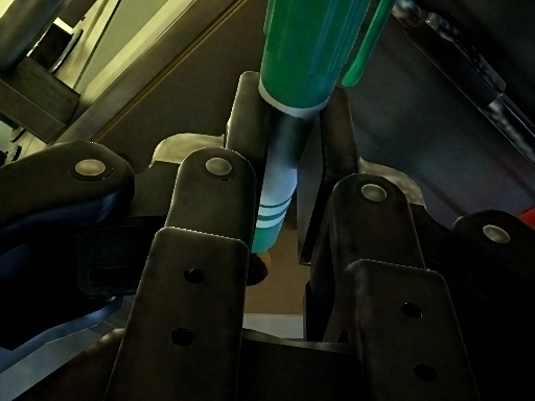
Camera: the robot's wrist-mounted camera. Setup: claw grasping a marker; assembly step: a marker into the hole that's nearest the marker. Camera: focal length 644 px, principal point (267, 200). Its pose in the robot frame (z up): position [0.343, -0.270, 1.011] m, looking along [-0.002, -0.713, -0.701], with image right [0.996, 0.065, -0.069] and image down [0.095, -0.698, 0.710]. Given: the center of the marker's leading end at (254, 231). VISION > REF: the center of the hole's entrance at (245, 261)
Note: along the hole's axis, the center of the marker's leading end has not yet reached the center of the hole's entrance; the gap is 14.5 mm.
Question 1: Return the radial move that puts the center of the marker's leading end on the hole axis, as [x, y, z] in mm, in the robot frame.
[-1.0, -1.2, 4.2]
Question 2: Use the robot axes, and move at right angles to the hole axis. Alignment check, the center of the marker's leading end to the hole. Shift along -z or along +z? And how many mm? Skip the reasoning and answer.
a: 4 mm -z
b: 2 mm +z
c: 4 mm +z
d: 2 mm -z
c
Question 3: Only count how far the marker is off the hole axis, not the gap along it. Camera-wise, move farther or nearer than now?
Nearer
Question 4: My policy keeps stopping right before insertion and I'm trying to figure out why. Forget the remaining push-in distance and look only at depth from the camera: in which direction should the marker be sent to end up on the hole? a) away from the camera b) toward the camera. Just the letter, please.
b
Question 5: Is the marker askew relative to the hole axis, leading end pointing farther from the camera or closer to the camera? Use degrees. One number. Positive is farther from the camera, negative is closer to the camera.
4
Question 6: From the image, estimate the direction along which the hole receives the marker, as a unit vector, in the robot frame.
[-0.09, -0.95, -0.28]
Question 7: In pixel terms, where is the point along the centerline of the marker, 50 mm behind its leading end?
(274, 159)
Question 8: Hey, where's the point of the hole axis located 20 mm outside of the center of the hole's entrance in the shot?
(252, 236)
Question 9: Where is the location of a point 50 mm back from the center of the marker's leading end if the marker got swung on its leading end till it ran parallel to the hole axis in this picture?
(278, 146)
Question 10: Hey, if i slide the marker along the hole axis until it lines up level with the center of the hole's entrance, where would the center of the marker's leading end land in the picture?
(249, 249)
